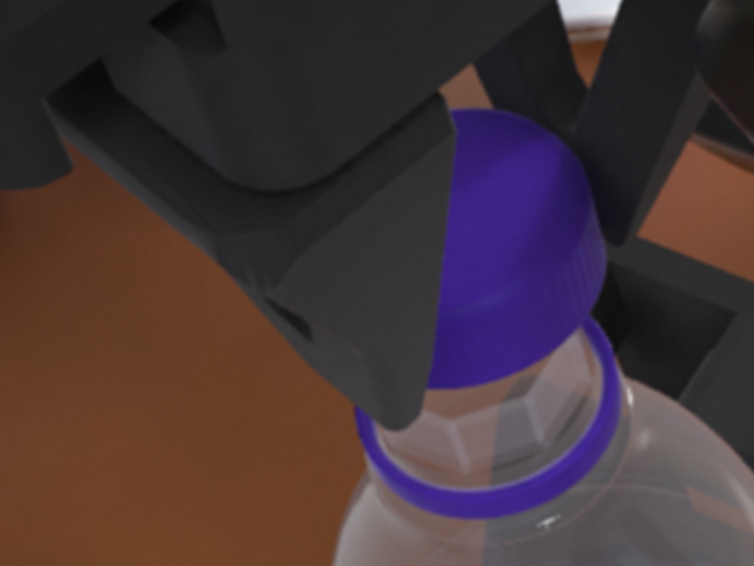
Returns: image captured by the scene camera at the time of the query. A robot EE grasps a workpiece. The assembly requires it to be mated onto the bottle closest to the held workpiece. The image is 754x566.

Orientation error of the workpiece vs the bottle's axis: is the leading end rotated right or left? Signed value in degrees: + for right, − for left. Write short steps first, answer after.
Leading end at (468, 281)
10 mm back along its center line: (443, 215)
If it were straight, that would be at (446, 220)
The difference has a component of 1.8 px left
At about 9.91 px/mm, that's 1.8 / 9.91 = 0.2 mm
Its top leans asin(0.2 / 10) = 1° that way, so its leading end points right
Answer: 1
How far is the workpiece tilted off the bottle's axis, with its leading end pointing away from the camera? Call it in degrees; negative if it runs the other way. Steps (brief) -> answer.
Leading end at (468, 281)
10 mm back along its center line: (443, 215)
If it were straight, that would be at (446, 220)
The difference has a component of 5.2 px away from the camera
At about 7.42 px/mm, that's 5.2 / 7.42 = 0.7 mm
Its top leans asin(0.7 / 10) = 4° that way, so its leading end points toward the camera
Answer: -4
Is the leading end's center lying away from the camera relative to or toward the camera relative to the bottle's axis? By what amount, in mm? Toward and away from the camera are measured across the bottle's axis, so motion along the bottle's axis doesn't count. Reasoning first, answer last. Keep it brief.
Leading end at (468, 281), bottle at (464, 335)
Gap along the axis ≈ 6.6 mm
Pushed straight on, it lands at (481, 320)
Its miss has a component of 9.2 px away from the camera
Scale that way ≈ 7.28 px/mm
Offset = 9.2 / 7.28 = 1.3 mm
Answer: Away, 1.3 mm
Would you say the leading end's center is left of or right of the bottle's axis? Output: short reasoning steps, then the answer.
Leading end at (468, 281), bottle at (464, 335)
Gap along the axis ≈ 6.6 mm
Pushed straight on, it lands at (481, 320)
Its miss has a component of 20.7 px right
Scale that way ≈ 9.44 px/mm
Offset = 20.7 / 9.44 = 2.2 mm
Answer: Right
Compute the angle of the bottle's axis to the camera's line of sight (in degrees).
40 degrees
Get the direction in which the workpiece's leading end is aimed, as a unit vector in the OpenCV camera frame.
[0.15, 0.58, 0.80]
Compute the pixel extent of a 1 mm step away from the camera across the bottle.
7.3
